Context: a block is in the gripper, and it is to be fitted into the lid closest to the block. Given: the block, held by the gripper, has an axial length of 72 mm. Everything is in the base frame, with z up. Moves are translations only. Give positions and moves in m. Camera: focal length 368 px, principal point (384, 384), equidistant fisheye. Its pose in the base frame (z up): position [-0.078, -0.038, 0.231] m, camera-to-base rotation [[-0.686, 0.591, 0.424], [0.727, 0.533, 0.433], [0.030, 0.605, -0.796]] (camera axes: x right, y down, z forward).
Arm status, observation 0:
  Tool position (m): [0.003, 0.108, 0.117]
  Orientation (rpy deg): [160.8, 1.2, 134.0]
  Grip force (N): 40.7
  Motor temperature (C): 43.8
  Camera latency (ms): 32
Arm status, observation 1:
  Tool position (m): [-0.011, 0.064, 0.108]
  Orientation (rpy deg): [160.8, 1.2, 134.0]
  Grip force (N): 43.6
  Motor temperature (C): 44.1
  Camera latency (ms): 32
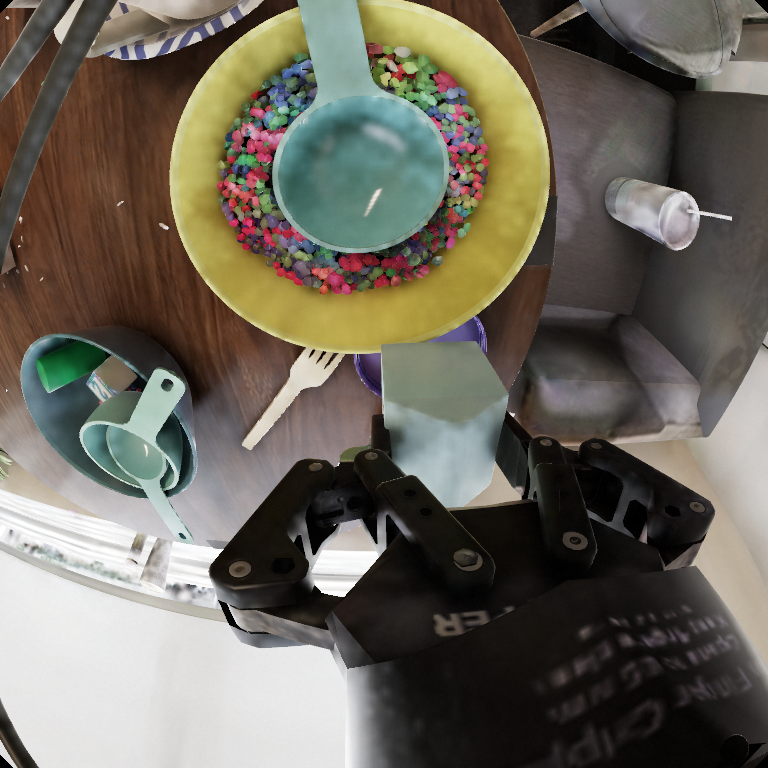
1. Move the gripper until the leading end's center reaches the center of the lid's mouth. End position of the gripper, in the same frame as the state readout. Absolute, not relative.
[-0.002, 0.078, 0.054]

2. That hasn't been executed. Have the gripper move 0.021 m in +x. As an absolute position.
[0.010, 0.064, 0.108]

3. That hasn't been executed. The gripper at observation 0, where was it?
[0.003, 0.108, 0.117]
